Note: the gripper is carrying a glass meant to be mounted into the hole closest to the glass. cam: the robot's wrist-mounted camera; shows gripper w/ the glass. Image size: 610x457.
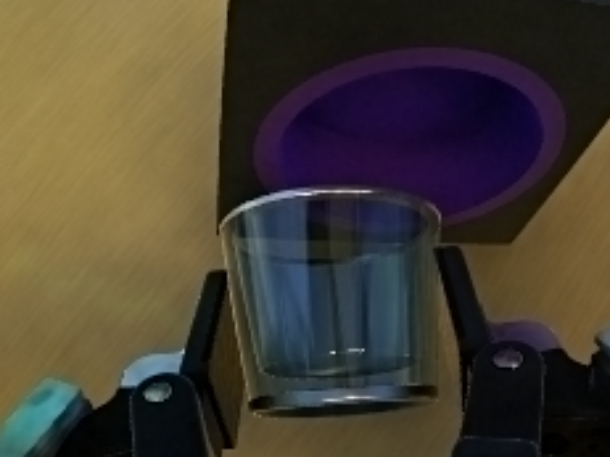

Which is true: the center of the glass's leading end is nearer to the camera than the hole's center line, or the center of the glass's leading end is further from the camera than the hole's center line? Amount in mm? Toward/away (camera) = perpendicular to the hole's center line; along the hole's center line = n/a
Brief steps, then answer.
Leading end at [330, 229], hole at [412, 157]
Gap along the axis ≈ 4.9 mm
Pushed straight in, it lands at [329, 210]
Its miss has a component of 44.6 px further from the camera
Scale that way ≈ 2.46 px/mm
Offset = 44.6 / 2.46 = 18.1 mm
=> 18.1 mm further
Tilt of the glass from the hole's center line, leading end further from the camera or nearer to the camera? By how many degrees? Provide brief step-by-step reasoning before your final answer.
Leading end at [330, 229]
30 mm back along its center line: [340, 362]
If it were straight, that would be at [338, 357]
The difference has a component of 6.3 px further from the camera
At about 1.44 px/mm, that's 6.3 / 1.44 = 4.4 mm
Its rear end leans asin(4.4 / 30) = 8° that way, so its leading end points nearer to the camera
=> 8 degrees nearer
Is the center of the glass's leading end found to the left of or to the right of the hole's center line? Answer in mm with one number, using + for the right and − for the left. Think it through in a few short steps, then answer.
Leading end at [330, 229], hole at [412, 157]
Gap along the axis ≈ 4.9 mm
Pushed straight in, it lands at [329, 210]
Its miss has a component of 87.1 px to the left
Scale that way ≈ 4.64 px/mm
Offset = 87.1 / 4.64 = 18.8 mm
=> -18.8
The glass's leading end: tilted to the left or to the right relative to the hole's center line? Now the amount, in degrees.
0 degrees
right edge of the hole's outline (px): [541, 145]
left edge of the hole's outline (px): [278, 169]
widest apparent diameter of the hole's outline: 267 px
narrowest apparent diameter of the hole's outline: 153 px
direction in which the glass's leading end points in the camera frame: [-0.11, -0.87, 0.48]
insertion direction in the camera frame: [-0.11, -0.79, 0.60]
